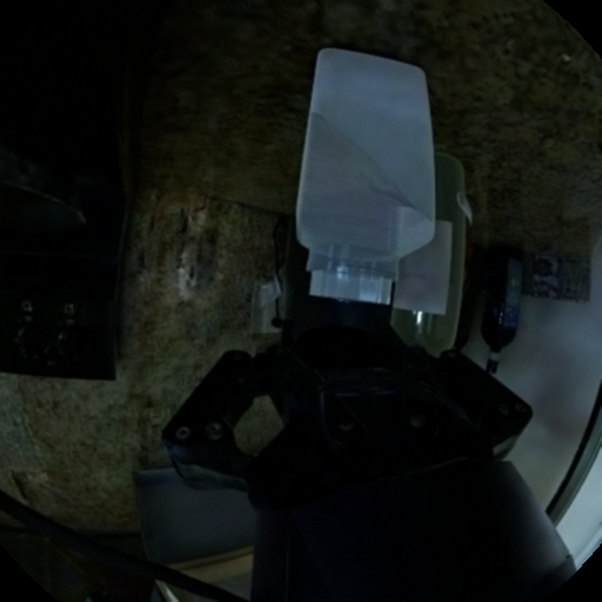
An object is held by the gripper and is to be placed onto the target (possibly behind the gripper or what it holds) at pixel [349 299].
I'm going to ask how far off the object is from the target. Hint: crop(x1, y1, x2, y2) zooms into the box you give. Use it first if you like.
crop(270, 250, 450, 430)
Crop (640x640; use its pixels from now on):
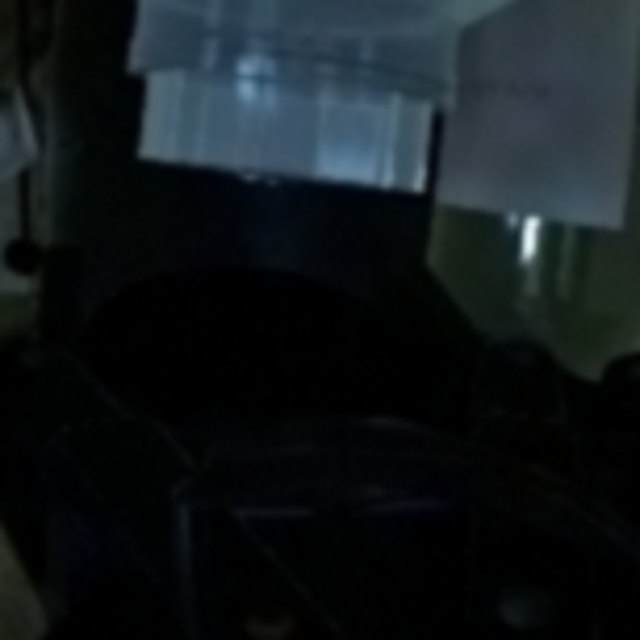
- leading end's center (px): [248, 345]
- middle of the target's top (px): [281, 173]
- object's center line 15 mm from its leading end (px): [240, 417]
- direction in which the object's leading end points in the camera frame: [0.02, -0.91, -0.40]
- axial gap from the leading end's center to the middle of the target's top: 28.0 mm
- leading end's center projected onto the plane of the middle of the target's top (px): [271, 173]
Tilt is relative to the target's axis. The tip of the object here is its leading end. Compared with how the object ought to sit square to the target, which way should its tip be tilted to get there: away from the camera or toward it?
Away from the camera
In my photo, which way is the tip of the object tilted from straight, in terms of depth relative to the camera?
Toward the camera
